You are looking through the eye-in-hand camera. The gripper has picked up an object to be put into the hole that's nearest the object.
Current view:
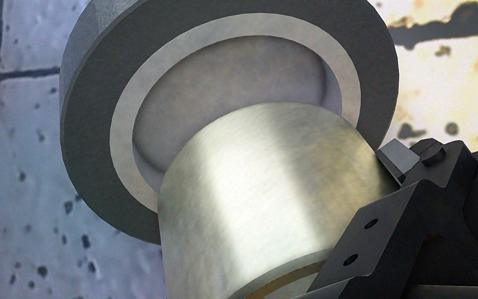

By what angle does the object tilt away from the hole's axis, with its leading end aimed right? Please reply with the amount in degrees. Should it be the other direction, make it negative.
+1
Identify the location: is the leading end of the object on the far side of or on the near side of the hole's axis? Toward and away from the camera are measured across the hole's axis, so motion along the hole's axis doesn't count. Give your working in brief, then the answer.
Leading end at (267, 197), hole at (241, 134)
Gap along the axis ≈ 17.6 mm
Pushed straight in, it lands at (252, 162)
Its miss has a component of 29.7 px to the far side
Scale that way ≈ 2.22 px/mm
Offset = 29.7 / 2.22 = 13.4 mm
Answer: far side
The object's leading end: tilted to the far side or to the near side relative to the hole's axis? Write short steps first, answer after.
If it were straight, the object would be seen about 48° from end-on
It's seen about 40° from end-on
Its back end leans 48 - 40 = 8° to the near side, so its leading end points to the far side
Answer: far side
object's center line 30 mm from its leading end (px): (295, 265)
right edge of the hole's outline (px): (340, 89)
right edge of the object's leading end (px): (369, 153)
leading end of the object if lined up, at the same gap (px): (257, 169)
